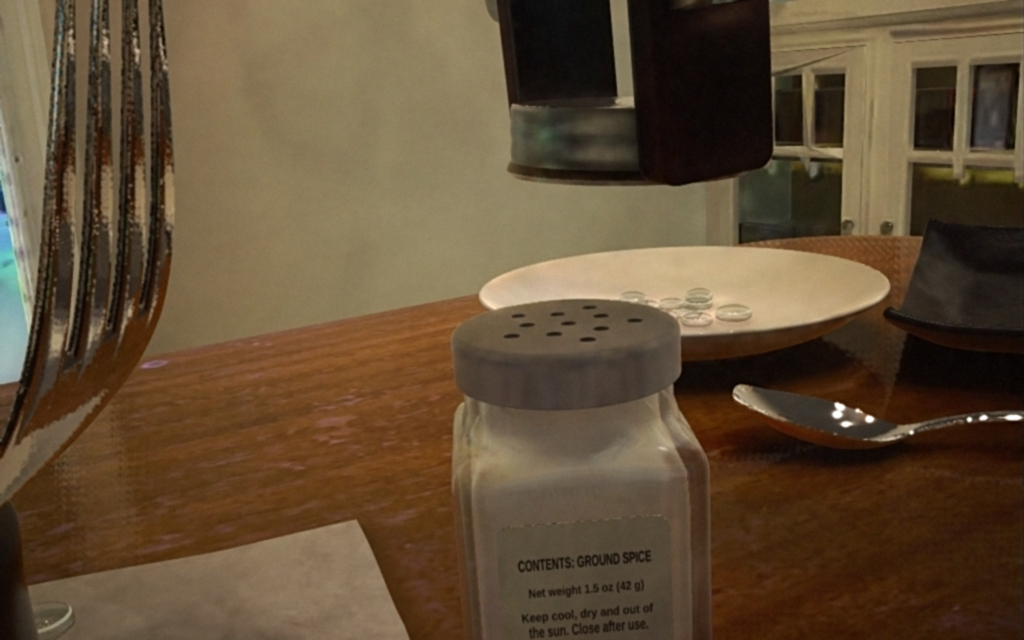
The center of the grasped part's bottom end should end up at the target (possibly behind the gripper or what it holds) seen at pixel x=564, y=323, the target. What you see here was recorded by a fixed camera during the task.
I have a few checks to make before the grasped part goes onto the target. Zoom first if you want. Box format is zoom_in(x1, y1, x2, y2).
zoom_in(360, 0, 950, 590)
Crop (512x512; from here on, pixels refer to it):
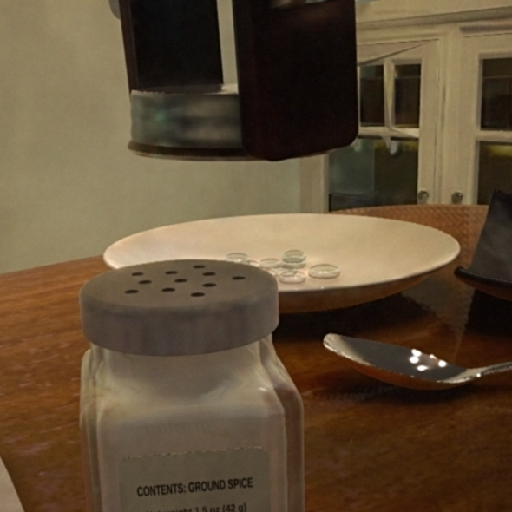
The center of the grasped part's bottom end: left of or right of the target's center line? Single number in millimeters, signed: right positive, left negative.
+12.4
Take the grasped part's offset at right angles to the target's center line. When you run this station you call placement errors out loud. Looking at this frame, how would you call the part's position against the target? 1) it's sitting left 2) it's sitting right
2
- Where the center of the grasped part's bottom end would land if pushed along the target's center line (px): [235, 262]
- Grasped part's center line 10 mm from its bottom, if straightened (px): [229, 100]
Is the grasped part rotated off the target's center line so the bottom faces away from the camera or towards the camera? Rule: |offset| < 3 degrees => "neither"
neither
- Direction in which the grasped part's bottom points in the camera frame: [0.02, 0.97, 0.26]
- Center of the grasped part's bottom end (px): [231, 148]
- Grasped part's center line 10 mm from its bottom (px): [231, 100]
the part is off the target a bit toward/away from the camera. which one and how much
away, 13.2 mm
